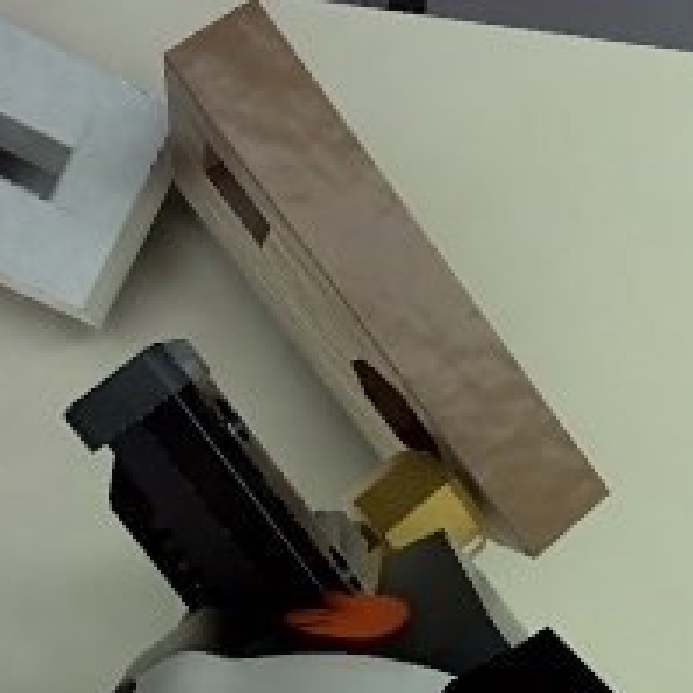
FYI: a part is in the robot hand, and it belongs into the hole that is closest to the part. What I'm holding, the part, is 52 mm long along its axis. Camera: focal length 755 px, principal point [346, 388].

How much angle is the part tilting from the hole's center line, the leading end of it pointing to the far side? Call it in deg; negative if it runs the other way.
2

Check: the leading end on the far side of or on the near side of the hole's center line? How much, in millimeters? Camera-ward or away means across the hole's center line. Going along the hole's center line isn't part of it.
Hard to tell from this view: probably between 12 mm to the near side and 4 mm to the far side. I'd look again from closer, or from another side.

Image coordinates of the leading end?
[450, 490]

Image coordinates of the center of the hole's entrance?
[397, 415]

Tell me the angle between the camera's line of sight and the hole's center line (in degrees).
78

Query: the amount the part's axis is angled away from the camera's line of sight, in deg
77

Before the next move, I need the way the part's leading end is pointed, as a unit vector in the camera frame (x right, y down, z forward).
[0.78, -0.60, 0.21]

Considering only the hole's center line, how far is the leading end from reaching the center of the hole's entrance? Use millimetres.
2 mm

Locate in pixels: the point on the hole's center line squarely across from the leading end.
[389, 421]

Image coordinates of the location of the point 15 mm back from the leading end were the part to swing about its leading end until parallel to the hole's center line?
[397, 534]

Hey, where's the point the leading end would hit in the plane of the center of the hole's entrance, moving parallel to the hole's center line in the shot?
[458, 484]
